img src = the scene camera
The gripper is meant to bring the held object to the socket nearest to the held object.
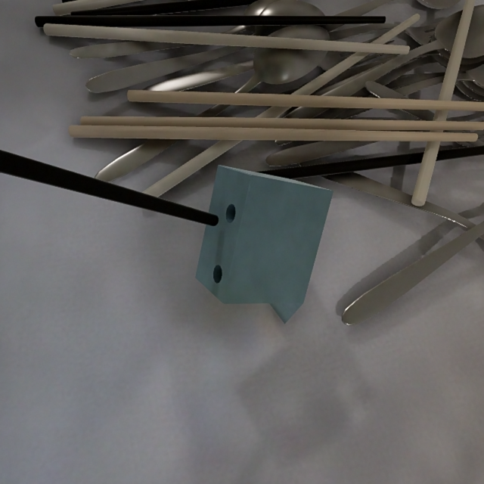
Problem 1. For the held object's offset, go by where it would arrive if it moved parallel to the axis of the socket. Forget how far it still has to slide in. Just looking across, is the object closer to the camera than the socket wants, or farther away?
farther away
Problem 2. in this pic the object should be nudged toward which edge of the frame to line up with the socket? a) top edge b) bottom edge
a
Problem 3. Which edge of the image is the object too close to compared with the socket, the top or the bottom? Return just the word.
bottom
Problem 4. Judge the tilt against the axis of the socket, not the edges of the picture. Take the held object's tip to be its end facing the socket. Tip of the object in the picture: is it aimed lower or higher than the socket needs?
lower
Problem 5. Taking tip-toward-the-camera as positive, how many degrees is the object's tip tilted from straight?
-9.3 degrees
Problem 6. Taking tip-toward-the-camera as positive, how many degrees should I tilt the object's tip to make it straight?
9.3 degrees
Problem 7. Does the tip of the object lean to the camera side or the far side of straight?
It leans to the far side, by 9.3°.
